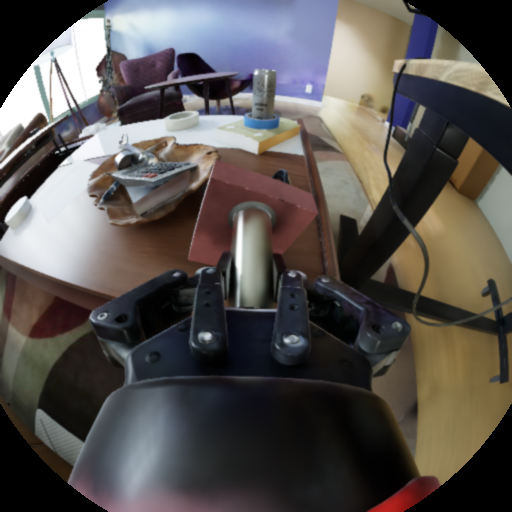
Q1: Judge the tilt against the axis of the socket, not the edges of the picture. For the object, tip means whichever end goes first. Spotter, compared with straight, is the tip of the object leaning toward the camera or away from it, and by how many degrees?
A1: Toward the camera, 4°
